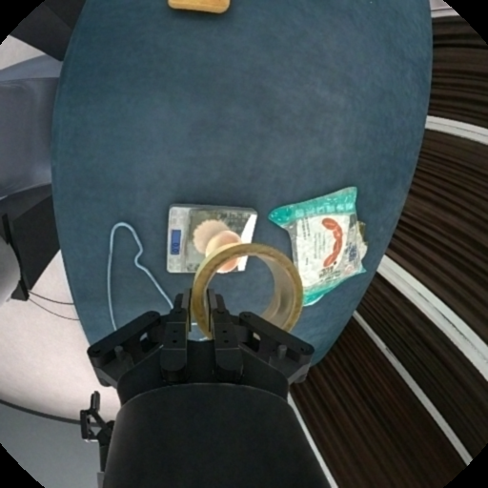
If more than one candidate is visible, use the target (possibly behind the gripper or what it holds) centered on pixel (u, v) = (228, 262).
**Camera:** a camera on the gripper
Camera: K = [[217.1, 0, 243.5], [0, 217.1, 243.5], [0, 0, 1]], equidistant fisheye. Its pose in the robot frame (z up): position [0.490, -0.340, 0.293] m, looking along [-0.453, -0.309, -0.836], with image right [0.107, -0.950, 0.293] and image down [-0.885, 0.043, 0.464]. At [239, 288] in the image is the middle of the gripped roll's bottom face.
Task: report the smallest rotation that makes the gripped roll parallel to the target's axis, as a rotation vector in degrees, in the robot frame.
[6, -27, 0]
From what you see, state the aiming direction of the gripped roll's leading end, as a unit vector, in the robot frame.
[-0.45, -0.11, -0.89]
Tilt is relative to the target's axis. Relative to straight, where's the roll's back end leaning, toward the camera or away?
It's leaning toward the camera.
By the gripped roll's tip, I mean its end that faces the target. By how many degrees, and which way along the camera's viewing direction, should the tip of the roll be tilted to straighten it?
27° toward the camera
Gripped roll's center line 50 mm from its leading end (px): [250, 301]
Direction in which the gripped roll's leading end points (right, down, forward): [-0.21, -0.02, 0.98]
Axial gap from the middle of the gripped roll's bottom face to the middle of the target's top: 51 mm
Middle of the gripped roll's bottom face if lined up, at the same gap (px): [239, 286]
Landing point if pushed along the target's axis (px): [229, 264]
